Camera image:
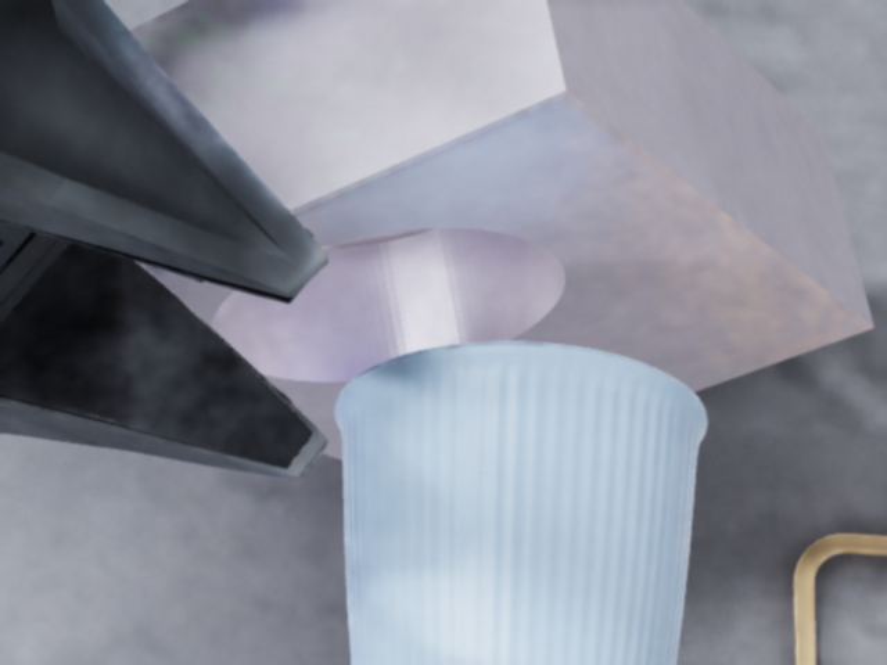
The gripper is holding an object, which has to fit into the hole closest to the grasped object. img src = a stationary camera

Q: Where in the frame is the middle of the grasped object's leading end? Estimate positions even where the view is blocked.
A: x=520, y=417
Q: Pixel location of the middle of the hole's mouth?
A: x=389, y=310
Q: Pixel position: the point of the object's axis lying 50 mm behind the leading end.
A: x=513, y=628
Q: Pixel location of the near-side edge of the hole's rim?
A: x=370, y=235
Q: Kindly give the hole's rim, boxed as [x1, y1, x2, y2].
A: [212, 228, 565, 381]
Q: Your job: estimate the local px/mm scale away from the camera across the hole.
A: 1.7
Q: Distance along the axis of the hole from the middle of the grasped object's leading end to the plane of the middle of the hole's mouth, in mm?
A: 36 mm
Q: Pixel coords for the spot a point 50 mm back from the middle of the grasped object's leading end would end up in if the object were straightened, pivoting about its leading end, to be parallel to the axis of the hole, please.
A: x=561, y=627
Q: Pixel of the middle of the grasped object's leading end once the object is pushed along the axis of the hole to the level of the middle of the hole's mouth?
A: x=492, y=274
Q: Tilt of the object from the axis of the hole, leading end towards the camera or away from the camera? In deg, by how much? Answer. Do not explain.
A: away, 3 deg
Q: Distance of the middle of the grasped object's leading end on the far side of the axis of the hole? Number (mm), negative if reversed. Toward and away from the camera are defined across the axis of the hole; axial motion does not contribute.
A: -10
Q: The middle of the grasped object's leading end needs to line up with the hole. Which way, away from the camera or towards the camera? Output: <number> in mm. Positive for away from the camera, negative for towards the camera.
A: 10
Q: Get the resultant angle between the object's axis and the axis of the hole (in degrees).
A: 12 deg
